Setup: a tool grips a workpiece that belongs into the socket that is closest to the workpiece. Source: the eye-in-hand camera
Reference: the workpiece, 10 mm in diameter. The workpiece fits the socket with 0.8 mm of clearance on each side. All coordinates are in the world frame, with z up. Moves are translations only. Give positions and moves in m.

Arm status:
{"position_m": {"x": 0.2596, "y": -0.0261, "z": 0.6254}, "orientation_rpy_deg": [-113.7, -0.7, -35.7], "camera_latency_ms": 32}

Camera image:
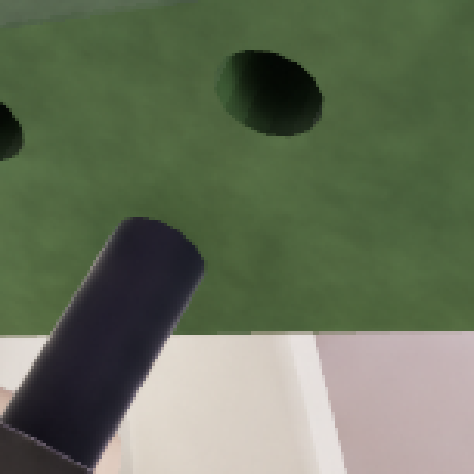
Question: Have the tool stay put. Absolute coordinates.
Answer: {"x": 0.2596, "y": -0.0261, "z": 0.6254}
